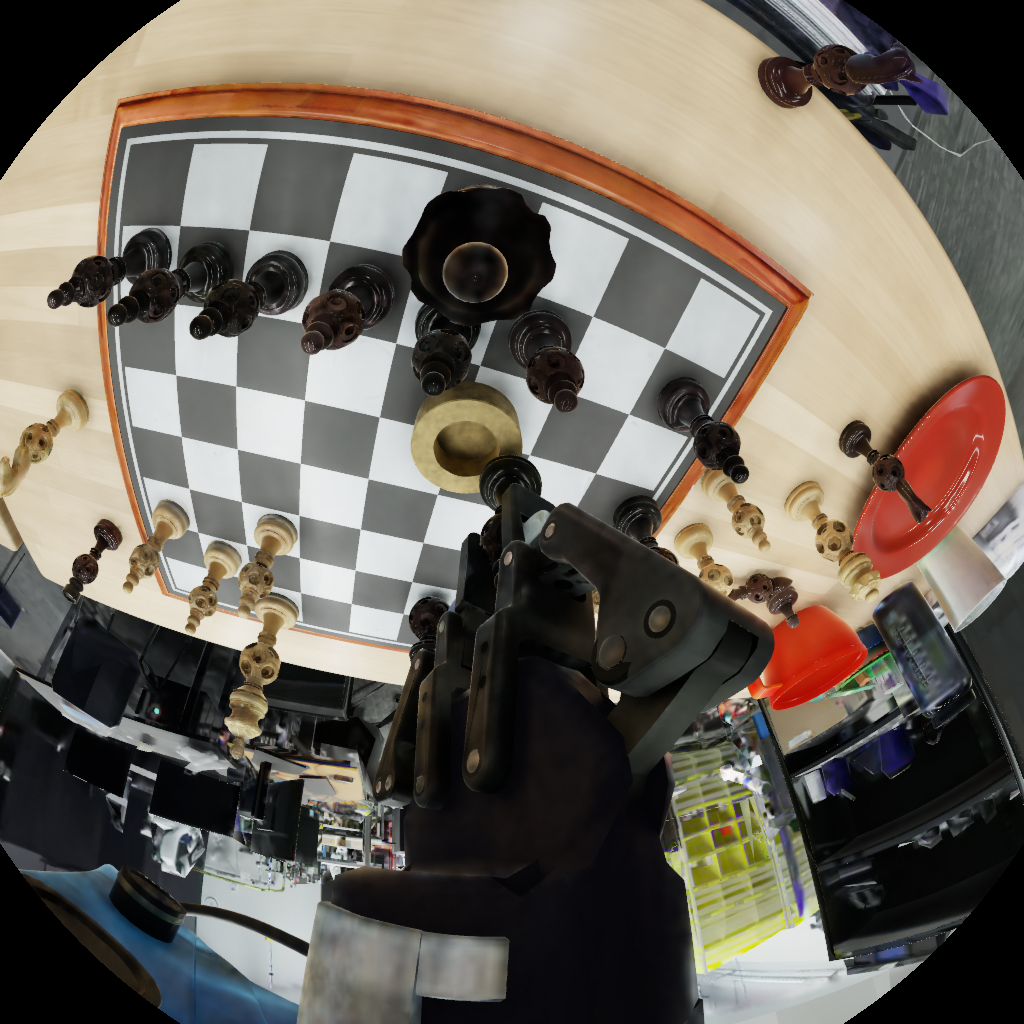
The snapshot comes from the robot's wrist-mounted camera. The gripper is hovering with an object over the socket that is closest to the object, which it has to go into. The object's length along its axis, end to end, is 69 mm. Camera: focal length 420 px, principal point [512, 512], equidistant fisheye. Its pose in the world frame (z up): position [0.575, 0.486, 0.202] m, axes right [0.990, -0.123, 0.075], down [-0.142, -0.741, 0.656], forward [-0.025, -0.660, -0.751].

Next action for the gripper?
Tilt the object's rear end 5.1° right and 6.8° to the far side, pivoting on its leading end. Move the object 19.5 mm left and 12.5 mm to the near side. Then guide it straight in.
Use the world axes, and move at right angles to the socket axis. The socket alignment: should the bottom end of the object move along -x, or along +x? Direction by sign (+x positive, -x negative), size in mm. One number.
-17.9
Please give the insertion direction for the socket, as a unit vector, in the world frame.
[0.00, 0.00, -1.00]
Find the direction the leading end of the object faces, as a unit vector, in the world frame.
[0.08, -0.13, -0.99]
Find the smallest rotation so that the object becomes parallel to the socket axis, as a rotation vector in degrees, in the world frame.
[7, 4, 0]
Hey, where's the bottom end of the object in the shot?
[510, 481]
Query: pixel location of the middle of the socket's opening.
[466, 450]
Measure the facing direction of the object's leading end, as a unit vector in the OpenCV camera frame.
[0.02, -0.57, 0.82]
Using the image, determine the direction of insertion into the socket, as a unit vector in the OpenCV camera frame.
[-0.08, -0.66, 0.75]
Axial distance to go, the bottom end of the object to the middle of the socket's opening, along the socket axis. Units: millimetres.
9.0 mm
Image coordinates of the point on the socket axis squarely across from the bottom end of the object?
[466, 461]
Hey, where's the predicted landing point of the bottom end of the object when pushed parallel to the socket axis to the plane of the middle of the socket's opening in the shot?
[509, 469]
